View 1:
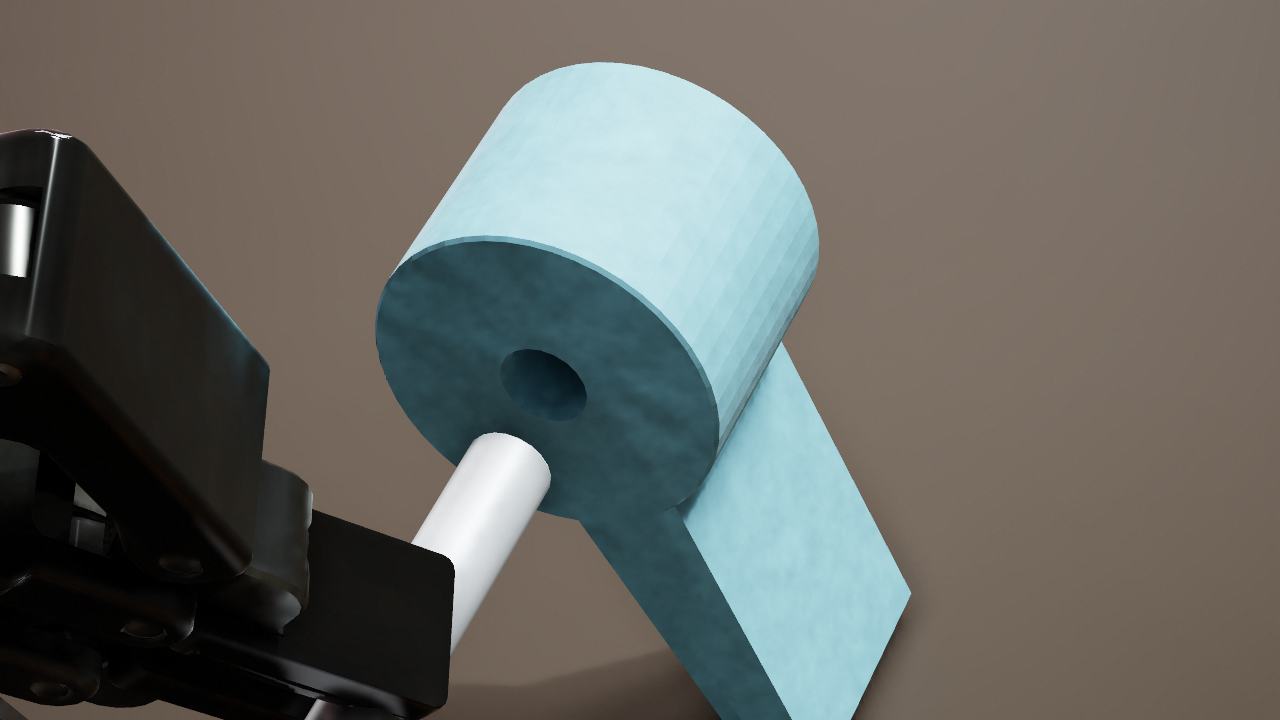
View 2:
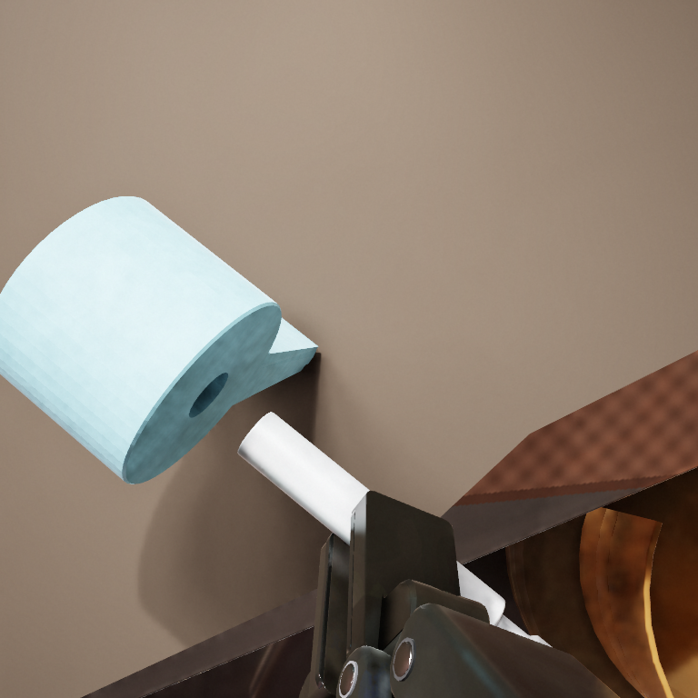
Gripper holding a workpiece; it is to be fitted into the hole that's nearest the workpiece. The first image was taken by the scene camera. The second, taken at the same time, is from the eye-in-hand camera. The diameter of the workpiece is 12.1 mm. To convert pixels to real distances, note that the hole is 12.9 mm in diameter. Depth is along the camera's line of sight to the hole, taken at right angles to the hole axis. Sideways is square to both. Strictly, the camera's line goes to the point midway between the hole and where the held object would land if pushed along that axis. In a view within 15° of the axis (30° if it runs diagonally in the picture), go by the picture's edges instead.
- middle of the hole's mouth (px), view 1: (543, 385)
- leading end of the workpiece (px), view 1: (510, 464)
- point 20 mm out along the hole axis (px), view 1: (485, 481)
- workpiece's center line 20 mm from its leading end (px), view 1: (451, 565)
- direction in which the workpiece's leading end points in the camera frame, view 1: [0.37, -0.65, 0.67]
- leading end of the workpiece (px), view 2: (254, 432)
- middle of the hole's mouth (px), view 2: (208, 395)
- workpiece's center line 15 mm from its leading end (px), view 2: (305, 473)
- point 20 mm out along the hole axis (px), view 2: (277, 451)
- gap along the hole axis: 0.013 m
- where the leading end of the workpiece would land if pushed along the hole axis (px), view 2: (212, 397)
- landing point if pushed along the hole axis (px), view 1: (547, 404)

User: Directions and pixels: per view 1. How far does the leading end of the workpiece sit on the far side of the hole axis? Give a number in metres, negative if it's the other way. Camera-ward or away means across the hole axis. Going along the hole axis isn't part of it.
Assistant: +0.003

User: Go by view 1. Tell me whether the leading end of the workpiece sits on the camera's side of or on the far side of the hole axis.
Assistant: far side
